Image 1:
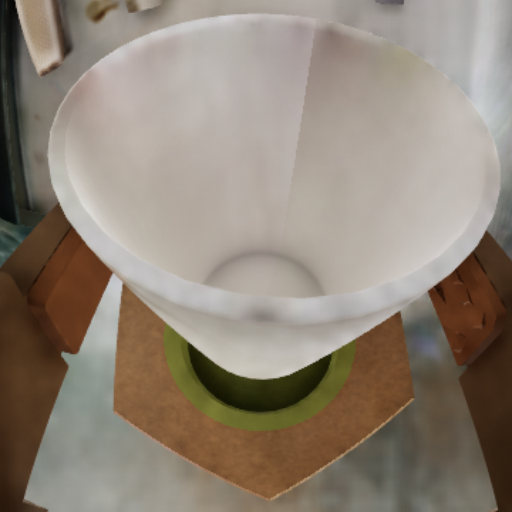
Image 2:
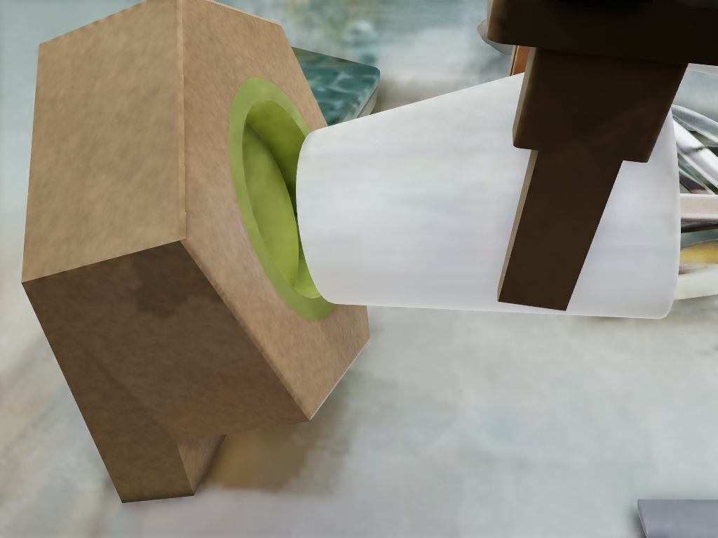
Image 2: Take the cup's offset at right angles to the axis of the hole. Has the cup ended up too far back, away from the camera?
Yes
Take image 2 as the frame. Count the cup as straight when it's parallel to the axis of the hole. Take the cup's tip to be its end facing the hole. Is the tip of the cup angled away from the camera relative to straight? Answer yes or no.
no
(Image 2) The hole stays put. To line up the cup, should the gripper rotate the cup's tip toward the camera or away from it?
Rotate the tip 1.6° away from the camera.
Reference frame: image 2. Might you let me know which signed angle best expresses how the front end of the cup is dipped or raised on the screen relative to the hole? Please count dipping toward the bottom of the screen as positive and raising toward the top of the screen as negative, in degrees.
-7.9°
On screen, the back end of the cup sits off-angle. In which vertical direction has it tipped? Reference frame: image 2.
Down
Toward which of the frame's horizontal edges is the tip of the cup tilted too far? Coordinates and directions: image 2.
Toward the top edge
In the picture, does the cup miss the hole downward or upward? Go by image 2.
It misses downward in the picture.
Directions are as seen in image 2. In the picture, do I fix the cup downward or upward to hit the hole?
Fix it upward in the picture.
